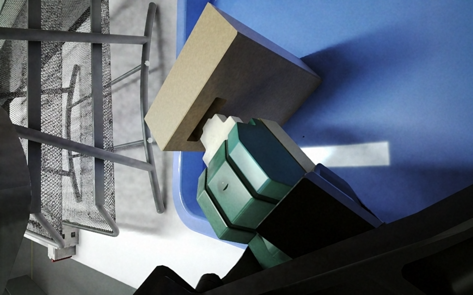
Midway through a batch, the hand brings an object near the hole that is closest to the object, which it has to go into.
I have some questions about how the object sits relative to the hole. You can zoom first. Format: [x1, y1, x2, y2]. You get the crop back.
[120, 90, 310, 280]
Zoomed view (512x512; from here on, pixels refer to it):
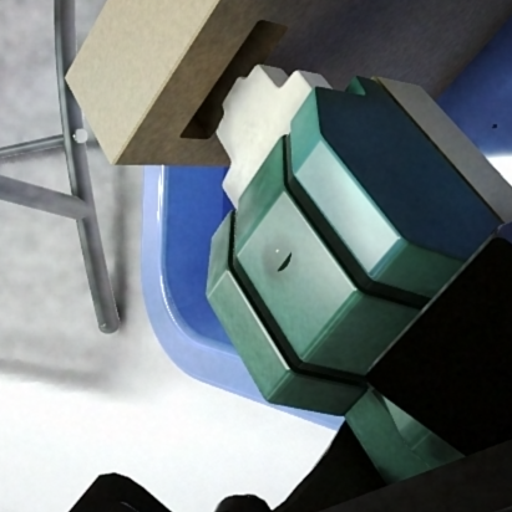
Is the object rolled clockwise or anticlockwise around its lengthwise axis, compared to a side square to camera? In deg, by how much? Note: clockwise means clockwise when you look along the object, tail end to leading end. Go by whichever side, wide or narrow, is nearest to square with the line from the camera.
34° anticlockwise
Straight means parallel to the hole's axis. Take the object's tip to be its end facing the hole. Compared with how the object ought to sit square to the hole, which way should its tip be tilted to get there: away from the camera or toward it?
Toward it
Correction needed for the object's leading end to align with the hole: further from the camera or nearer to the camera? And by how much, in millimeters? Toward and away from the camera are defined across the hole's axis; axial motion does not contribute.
2.9 mm nearer
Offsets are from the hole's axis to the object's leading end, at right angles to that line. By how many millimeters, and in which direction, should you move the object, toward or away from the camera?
2.9 mm toward the camera
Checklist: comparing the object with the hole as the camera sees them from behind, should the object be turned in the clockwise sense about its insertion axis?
Yes
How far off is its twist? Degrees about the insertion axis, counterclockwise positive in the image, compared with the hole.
+2
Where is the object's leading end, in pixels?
(242, 91)
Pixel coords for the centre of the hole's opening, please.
(232, 83)
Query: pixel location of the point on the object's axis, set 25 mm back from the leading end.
(295, 168)
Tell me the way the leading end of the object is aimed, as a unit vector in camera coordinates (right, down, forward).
[-0.50, -0.68, 0.54]
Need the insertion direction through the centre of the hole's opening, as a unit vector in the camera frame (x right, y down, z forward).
[-0.52, -0.72, 0.46]
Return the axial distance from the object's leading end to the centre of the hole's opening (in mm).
1.3
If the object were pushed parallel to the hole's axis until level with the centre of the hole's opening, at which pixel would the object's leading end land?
(239, 88)
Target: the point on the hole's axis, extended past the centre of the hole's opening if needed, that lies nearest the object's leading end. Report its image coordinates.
(234, 87)
